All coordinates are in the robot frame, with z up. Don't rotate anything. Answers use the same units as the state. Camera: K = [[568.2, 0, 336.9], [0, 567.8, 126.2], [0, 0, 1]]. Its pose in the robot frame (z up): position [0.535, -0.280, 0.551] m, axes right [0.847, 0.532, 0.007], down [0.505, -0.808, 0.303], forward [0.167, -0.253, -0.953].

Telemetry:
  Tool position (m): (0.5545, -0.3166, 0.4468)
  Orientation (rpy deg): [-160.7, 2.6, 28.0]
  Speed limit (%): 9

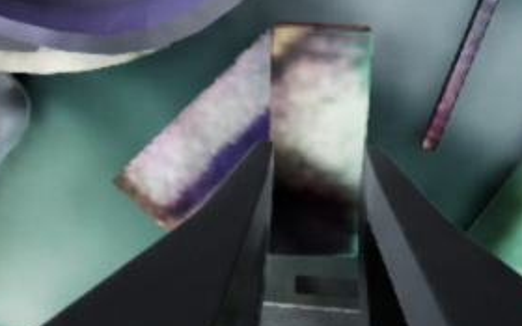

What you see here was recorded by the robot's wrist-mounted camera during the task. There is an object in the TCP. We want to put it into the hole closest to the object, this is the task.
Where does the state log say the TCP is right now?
(0.5545, -0.3166, 0.4468)
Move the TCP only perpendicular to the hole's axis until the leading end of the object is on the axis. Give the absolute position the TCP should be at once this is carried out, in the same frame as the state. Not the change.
(0.5606, -0.3137, 0.4462)
